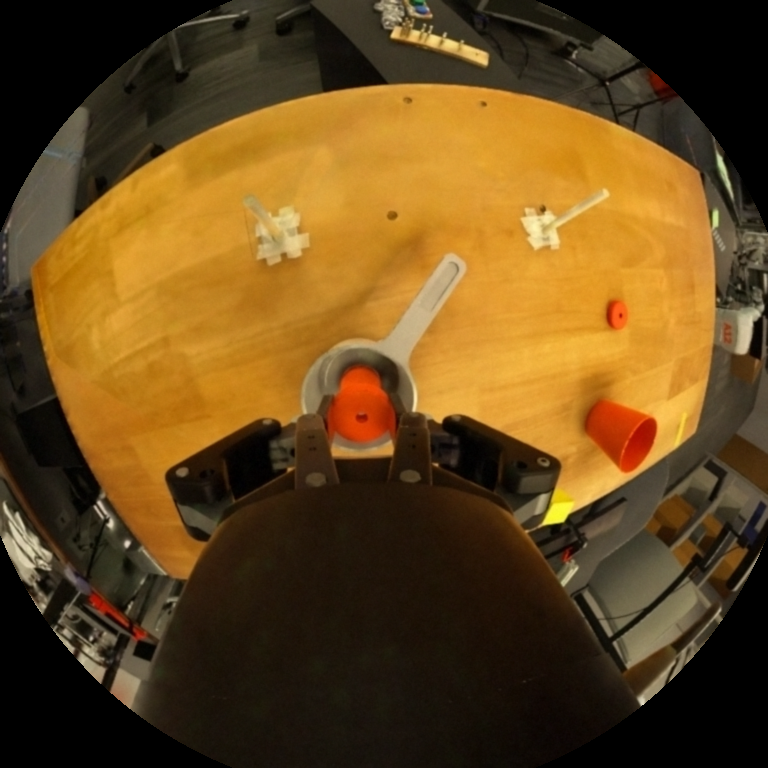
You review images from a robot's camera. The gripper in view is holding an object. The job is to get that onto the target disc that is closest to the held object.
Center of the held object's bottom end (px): [361, 409]
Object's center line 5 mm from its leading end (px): [361, 413]
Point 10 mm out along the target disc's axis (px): [360, 390]
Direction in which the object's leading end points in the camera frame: [-0.09, -0.43, 0.90]
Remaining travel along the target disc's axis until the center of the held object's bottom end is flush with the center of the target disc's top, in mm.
Can't tell exactly from this far: about 62 to 88 mm. A closer look would settle it.
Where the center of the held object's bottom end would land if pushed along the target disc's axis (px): [359, 373]
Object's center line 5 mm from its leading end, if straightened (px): [361, 412]
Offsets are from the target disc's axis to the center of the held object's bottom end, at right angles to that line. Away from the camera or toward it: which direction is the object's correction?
Away from the camera.
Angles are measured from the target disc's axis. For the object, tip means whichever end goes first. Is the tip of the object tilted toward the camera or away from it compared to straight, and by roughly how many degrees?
Toward the camera, 6.6°
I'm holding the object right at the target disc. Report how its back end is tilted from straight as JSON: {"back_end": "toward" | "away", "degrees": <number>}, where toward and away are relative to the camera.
{"back_end": "away", "degrees": 6.6}
